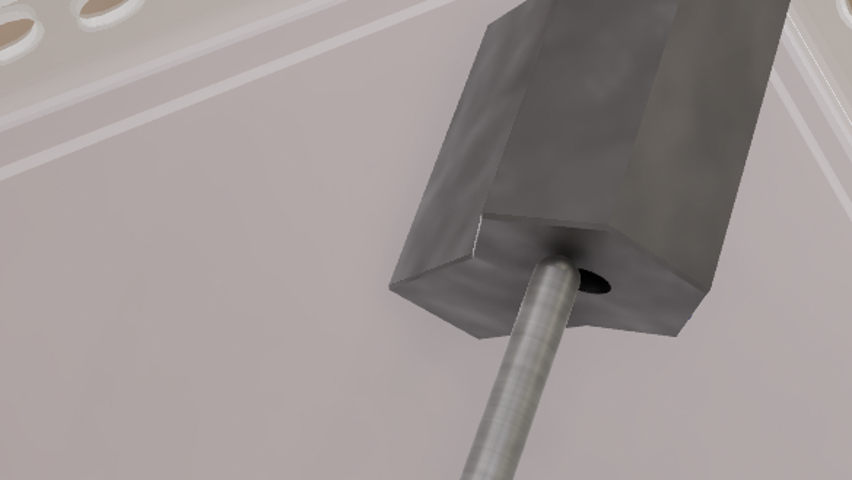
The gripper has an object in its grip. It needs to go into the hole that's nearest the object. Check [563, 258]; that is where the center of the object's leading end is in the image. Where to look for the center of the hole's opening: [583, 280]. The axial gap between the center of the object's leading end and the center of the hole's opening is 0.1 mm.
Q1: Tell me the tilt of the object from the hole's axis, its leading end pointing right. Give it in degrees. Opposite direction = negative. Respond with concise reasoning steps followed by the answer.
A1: Leading end at [563, 258]
20 mm back along its center line: [501, 435]
If it were straight, that would be at [504, 436]
The difference has a component of 3.4 px left
At about 10.22 px/mm, that's 3.4 / 10.22 = 0.3 mm
Its rear end leans asin(0.3 / 20) = 1° that way, so its leading end points right
Final answer: 1

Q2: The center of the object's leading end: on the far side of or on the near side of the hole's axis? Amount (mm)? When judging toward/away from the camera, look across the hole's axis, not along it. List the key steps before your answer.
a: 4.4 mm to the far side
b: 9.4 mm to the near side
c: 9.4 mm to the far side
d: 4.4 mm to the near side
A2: Leading end at [563, 258], hole at [583, 280]
Gap along the axis ≈ 0.1 mm
Pushed straight in, it lands at [563, 257]
Its miss has a component of 16.1 px to the near side
Scale that way ≈ 3.67 px/mm
Offset = 16.1 / 3.67 = 4.4 mm
Final answer: d
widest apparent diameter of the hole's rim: 57 px
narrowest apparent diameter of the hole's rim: 22 px
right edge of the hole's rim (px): [610, 289]
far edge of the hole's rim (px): [580, 290]
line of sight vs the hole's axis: 68 deg
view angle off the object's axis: 67 deg
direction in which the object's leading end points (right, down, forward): [0.30, -0.87, 0.40]
